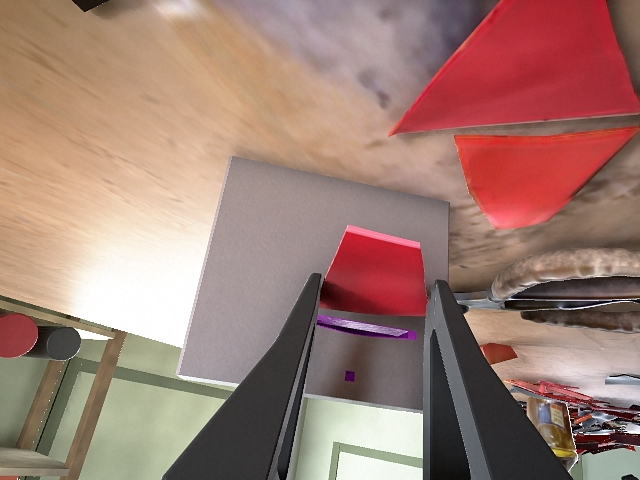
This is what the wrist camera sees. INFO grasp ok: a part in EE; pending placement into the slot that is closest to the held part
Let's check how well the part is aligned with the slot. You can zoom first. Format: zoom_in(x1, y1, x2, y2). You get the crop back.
zoom_in(240, 150, 500, 410)
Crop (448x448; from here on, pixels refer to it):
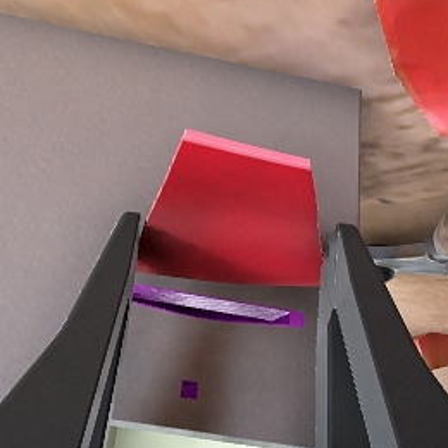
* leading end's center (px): (224, 278)
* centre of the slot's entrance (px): (197, 306)
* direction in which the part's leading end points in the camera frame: [0.05, 0.55, 0.84]
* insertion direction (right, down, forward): [-0.19, 0.36, 0.91]
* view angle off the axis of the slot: 18.1°
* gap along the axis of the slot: 0.0124 m
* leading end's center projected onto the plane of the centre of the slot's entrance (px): (208, 290)
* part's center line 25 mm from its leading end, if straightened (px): (265, 249)
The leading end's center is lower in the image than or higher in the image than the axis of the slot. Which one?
higher
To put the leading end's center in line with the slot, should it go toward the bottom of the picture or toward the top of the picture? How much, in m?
0.0036 m down
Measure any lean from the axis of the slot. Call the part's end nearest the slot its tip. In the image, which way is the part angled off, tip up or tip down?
Tip down
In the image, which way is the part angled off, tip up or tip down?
Tip down
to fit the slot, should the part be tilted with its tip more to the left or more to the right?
left
